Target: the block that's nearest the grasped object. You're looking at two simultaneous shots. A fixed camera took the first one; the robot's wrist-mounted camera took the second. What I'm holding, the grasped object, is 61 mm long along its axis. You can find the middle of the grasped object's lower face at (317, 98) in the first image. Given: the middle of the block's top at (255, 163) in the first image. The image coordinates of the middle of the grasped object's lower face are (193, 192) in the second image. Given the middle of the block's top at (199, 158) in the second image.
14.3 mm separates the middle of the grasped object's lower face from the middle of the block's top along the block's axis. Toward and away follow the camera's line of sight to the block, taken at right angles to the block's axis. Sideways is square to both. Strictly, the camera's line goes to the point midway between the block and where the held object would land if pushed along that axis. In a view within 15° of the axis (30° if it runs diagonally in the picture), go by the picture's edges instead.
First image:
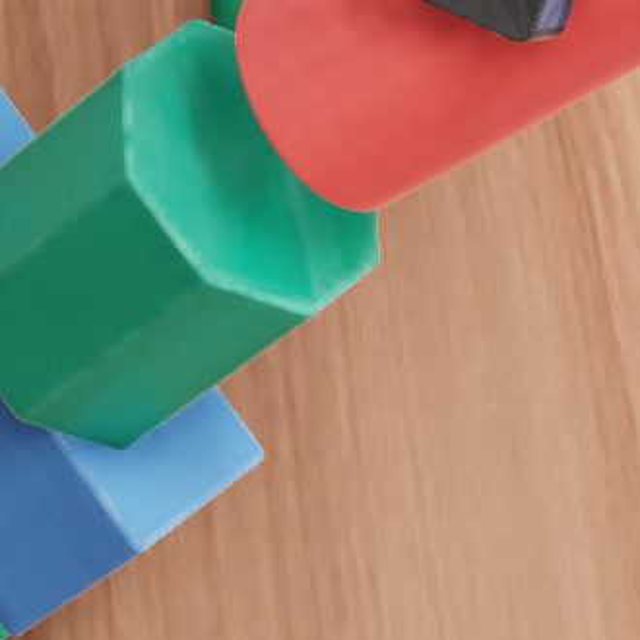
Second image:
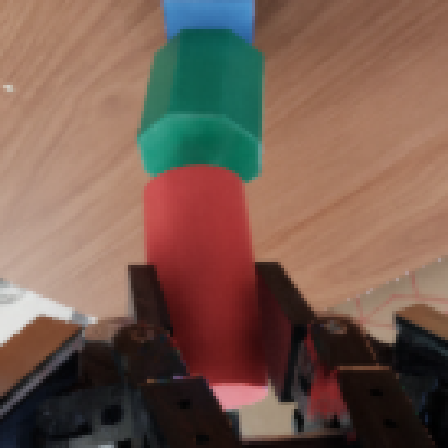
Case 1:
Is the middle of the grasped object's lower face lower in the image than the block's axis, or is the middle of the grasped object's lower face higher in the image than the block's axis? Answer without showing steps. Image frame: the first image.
Higher
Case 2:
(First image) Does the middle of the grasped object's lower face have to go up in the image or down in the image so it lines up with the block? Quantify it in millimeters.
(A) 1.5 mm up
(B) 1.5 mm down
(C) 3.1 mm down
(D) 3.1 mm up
B
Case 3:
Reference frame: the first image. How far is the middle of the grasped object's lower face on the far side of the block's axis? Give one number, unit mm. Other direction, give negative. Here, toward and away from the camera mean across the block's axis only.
-0.4
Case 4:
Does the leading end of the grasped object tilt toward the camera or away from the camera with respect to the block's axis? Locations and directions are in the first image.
Toward
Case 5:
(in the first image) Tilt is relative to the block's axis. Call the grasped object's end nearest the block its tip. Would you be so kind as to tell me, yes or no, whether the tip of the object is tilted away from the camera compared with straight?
No
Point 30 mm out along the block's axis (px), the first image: (410, 43)
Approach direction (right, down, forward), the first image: [-0.60, 0.43, 0.68]
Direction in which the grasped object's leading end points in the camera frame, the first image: [-0.75, 0.39, 0.54]
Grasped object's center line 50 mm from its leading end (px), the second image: (207, 359)
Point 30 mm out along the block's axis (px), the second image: (190, 240)
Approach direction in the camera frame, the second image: [0.18, -0.82, 0.54]
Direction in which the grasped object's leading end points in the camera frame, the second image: [0.00, -0.88, 0.47]
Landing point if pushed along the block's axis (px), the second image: (197, 154)
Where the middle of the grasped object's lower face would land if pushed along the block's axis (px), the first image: (245, 154)
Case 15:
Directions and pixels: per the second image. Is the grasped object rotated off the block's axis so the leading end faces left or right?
Left
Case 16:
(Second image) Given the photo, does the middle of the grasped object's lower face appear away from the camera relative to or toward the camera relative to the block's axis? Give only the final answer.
Toward
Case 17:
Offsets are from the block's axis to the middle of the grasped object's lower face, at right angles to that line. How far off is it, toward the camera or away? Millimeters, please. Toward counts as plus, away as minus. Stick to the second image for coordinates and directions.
+1.5 mm
